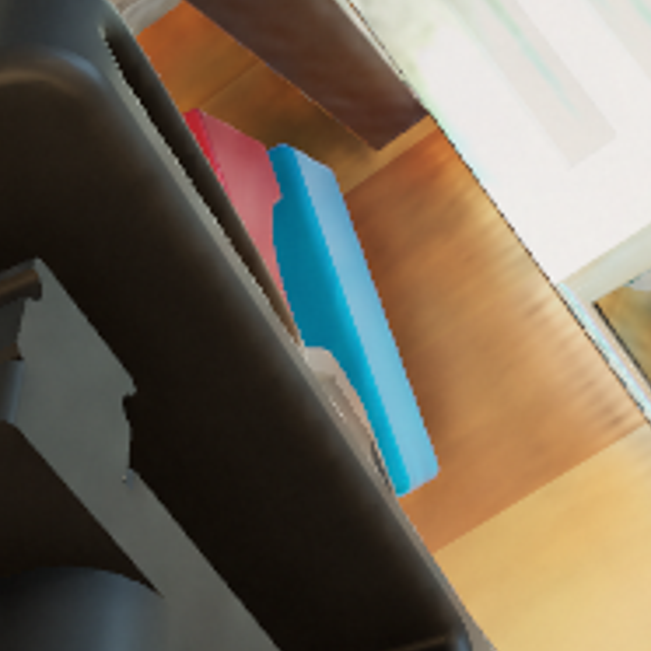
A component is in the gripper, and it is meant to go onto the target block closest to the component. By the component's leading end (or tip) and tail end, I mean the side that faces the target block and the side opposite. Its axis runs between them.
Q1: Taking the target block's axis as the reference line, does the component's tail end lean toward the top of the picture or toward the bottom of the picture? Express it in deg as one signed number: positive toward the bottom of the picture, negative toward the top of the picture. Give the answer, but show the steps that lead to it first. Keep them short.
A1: Leading end at (241,357)
10 mm back along its center line: (218,356)
If it were straight, that would be at (219,356)
The difference has a component of 0.6 px toward the top of the picture
At about 6.84 px/mm, that's 0.6 / 6.84 = 0.1 mm
Its tail end leans asin(0.1 / 10) = 1° that way, so its leading end points toward the bottom of the picture
=> -1
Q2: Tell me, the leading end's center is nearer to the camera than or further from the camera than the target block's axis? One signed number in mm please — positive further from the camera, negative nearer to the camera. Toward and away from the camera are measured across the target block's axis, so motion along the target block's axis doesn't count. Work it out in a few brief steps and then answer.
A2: Leading end at (241,357), target block at (259,343)
Gap along the axis ≈ 2.2 mm
Pushed straight on, it lands at (245,357)
Its miss has a component of 13.1 px further from the camera
Scale that way ≈ 6.13 px/mm
Offset = 13.1 / 6.13 = 2.1 mm
=> 2.1
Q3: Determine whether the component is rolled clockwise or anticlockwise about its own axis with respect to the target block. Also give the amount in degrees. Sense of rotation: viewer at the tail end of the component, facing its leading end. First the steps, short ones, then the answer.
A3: Across its leading end, its midline runs from (180,179) to (306,547)
Matched to the target block, that would run from (183,178) to (303,548)
So it's rolled about 1° anticlockwise
=> 1° anticlockwise
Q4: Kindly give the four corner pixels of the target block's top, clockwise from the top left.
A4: (122,209), (287,140), (411,491), (230,548)
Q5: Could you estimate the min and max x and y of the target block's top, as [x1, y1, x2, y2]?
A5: [122, 140, 411, 548]
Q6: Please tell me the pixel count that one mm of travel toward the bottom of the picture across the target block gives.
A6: 6.5
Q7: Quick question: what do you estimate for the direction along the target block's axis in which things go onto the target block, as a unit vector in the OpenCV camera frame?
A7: [0.36, 0.09, 0.93]
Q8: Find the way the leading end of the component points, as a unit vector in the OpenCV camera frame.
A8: [0.38, 0.10, 0.92]
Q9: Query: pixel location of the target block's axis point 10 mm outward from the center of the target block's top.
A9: (238,342)
